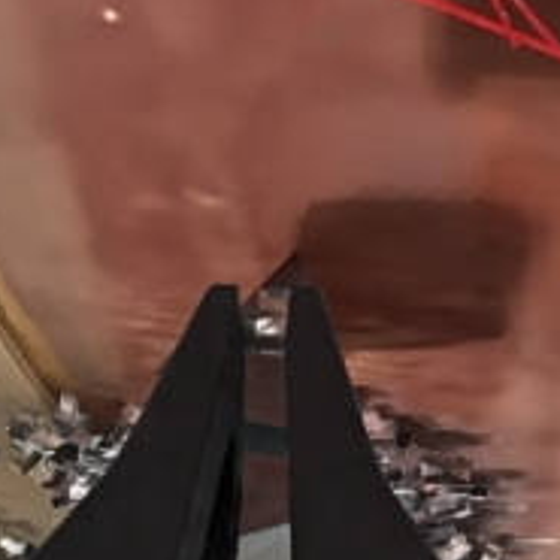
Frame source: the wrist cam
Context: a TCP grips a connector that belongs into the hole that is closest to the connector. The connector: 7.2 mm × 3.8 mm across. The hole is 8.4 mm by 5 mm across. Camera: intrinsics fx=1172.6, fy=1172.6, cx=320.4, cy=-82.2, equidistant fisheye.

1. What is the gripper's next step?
Swing the connector's rear end 18° to the far side, pivoting on its leading end. Roll it 10° clockwise, as seen from its rear end. Then guide it straight in.

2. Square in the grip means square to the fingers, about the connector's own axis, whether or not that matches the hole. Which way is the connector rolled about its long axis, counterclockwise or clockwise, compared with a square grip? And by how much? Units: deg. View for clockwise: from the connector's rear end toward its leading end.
0°

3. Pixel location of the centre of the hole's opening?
(256, 437)

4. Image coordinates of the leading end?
(266, 349)

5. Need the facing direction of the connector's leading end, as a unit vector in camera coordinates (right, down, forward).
[-0.09, 0.60, 0.80]

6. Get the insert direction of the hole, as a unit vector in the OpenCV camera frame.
[-0.10, 0.81, 0.57]

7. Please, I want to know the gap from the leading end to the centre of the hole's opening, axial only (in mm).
23.0 mm

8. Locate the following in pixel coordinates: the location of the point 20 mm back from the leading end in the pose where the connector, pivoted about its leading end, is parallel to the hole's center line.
(278, 249)

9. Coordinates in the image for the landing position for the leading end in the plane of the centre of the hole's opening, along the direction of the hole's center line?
(255, 438)
